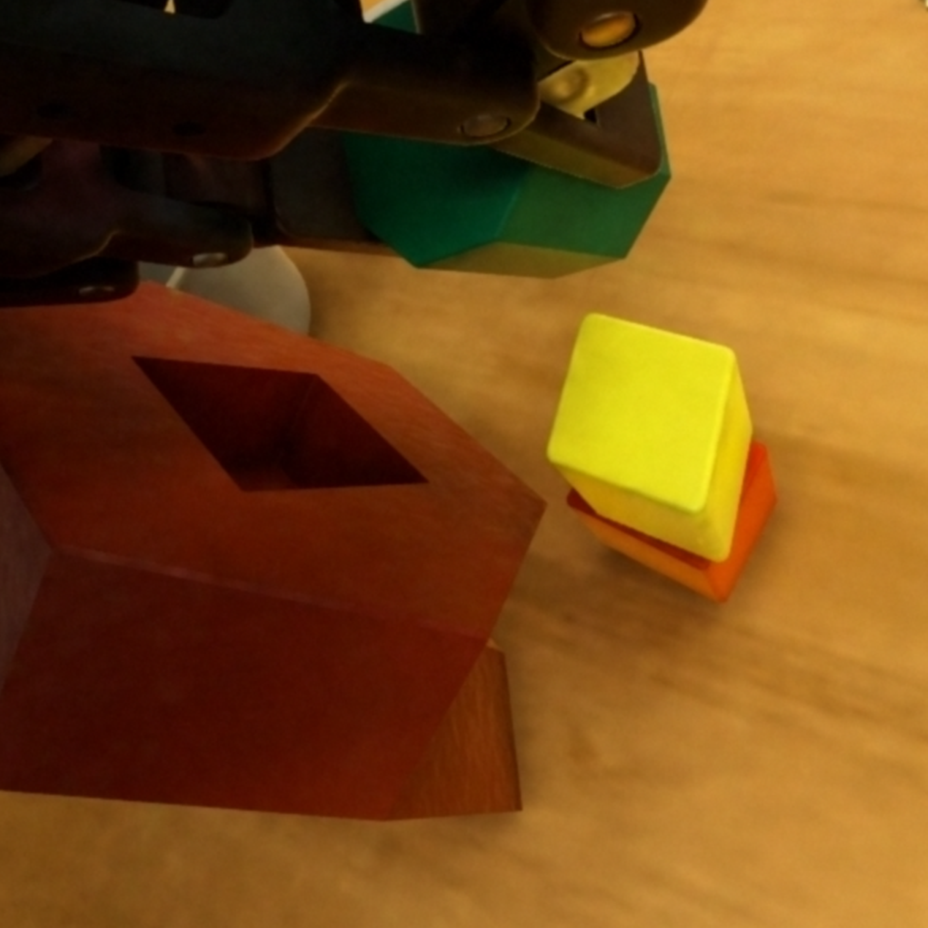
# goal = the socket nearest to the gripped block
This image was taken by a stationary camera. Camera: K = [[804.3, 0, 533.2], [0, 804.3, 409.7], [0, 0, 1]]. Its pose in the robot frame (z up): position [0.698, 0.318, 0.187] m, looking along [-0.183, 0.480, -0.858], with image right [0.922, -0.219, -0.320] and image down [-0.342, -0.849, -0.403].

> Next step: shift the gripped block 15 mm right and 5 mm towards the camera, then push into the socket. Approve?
Not yet. That move goes the wrong way. Swing the gripped block's rear end 7° away from the camera, pivoting on its leading end. Turn it 5° clockwise, as seen from its rear end. Move the gripped block 15 mm left and 5 mm towards the camera. Then push it straight in.
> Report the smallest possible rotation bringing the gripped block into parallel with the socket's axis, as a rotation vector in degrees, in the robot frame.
[-5, 4, 4]
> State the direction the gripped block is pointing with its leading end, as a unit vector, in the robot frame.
[-0.76, -0.39, -0.52]
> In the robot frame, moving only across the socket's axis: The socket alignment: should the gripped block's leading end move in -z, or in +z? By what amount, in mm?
+z, 13 mm
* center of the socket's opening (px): (286, 422)
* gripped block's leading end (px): (461, 250)
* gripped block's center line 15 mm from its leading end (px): (499, 169)
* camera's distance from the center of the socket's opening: 14.6 cm
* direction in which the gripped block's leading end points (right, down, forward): [-0.45, 0.80, 0.40]
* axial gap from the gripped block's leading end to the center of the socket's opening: 39 mm
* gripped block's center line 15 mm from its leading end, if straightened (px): (500, 168)
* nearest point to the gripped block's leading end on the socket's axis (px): (377, 215)
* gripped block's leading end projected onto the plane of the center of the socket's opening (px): (368, 443)
